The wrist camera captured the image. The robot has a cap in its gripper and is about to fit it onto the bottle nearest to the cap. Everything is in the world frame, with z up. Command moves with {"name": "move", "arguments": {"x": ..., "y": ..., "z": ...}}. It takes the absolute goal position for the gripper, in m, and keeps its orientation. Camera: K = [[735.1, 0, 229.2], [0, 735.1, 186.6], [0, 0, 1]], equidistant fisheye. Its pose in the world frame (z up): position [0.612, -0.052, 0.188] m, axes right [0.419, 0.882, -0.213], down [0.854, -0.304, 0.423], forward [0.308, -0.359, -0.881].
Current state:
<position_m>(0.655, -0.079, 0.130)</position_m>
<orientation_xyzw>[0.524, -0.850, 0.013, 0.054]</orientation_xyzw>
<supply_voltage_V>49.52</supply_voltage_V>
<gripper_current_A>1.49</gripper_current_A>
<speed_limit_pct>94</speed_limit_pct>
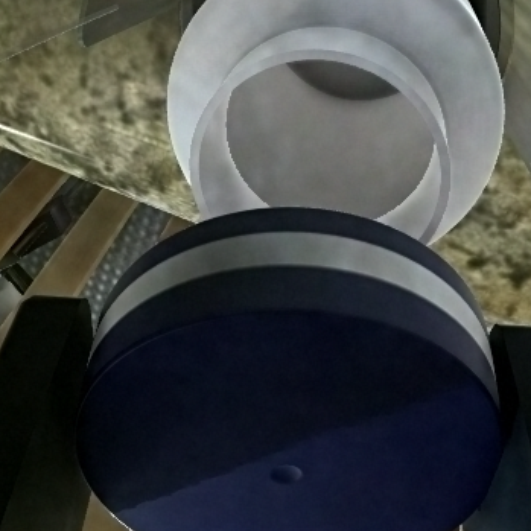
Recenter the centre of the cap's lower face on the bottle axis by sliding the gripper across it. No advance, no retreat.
{"name": "move", "arguments": {"x": 0.644, "y": -0.074, "z": 0.130}}

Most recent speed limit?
94%
